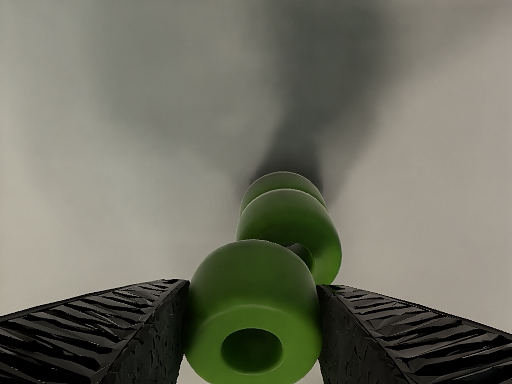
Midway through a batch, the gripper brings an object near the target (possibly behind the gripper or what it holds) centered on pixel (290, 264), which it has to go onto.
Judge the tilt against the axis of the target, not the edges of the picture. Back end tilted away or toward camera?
away

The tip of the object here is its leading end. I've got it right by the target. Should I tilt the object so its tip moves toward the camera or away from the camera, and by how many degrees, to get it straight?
Tip away from the camera, 6°

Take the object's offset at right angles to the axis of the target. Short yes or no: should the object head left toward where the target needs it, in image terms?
No

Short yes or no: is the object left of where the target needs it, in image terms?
Yes

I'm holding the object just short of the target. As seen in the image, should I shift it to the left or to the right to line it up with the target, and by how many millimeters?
To the right, 9.5 mm

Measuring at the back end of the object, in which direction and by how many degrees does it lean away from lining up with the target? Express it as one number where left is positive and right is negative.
+2°

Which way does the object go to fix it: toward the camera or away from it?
Away from the camera, 2.8 mm.

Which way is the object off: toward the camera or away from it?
Toward the camera, 2.8 mm.
